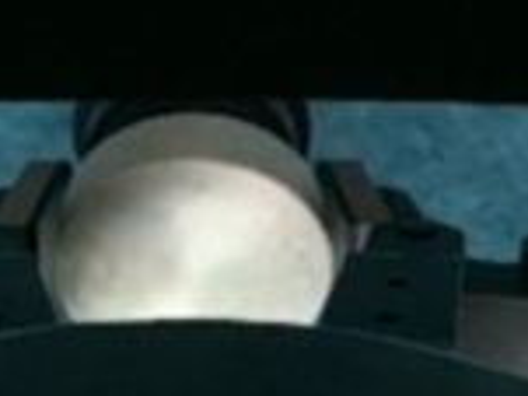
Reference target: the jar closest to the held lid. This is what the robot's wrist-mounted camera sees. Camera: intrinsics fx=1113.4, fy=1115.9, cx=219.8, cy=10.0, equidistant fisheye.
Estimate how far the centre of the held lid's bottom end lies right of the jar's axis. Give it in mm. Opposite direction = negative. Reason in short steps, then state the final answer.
Leading end at [193, 224], jar at [190, 181]
Gap along the axis ≈ 8.8 mm
Pushed straight on, it lands at [194, 191]
Its miss has a component of 4.0 px right
Scale that way ≈ 6.37 px/mm
Offset = 4.0 / 6.37 = 0.6 mm
So: 0.6
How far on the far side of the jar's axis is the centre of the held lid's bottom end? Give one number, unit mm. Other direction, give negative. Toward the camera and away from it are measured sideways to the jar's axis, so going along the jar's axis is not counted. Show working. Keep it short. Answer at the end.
Leading end at [193, 224], jar at [190, 181]
Gap along the axis ≈ 8.8 mm
Pushed straight on, it lands at [194, 191]
Its miss has a component of 10.5 px away from the camera
Scale that way ≈ 5.27 px/mm
Offset = 10.5 / 5.27 = 2.0 mm
So: 2.0
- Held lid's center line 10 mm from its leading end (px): [193, 266]
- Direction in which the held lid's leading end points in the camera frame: [-0.02, -0.44, 0.90]
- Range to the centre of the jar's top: 17.5 cm
